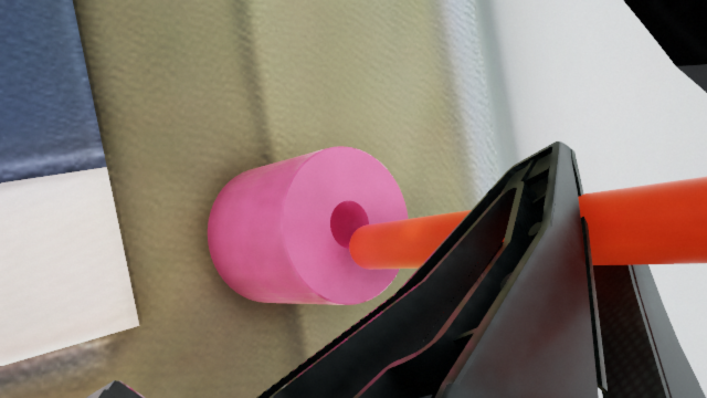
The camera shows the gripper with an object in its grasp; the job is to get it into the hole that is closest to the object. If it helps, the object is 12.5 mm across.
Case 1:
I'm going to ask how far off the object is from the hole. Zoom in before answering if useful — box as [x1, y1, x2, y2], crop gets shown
[290, 130, 540, 380]
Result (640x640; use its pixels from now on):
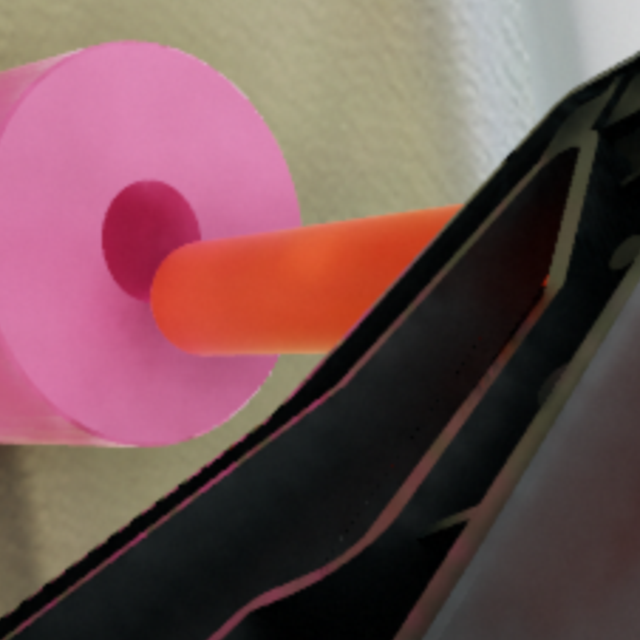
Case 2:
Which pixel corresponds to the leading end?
[199, 298]
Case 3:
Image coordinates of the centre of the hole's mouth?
[152, 241]
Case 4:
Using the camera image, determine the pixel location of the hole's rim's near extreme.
[101, 245]
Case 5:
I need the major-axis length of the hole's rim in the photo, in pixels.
124
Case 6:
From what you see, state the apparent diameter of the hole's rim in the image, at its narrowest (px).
99
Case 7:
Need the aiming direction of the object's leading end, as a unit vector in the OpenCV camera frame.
[-0.38, 0.09, 0.92]
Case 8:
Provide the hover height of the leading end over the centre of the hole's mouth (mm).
6.9
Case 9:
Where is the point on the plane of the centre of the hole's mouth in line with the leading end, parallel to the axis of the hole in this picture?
[162, 301]
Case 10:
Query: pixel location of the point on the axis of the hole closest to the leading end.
[189, 236]
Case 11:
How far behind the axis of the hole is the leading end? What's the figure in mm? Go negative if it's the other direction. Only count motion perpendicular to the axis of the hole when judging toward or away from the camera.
0.5
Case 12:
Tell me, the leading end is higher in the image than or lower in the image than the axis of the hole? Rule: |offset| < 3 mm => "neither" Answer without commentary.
Lower
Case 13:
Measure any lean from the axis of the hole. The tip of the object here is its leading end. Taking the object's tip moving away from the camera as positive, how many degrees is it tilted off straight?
14°
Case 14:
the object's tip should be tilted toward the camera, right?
yes
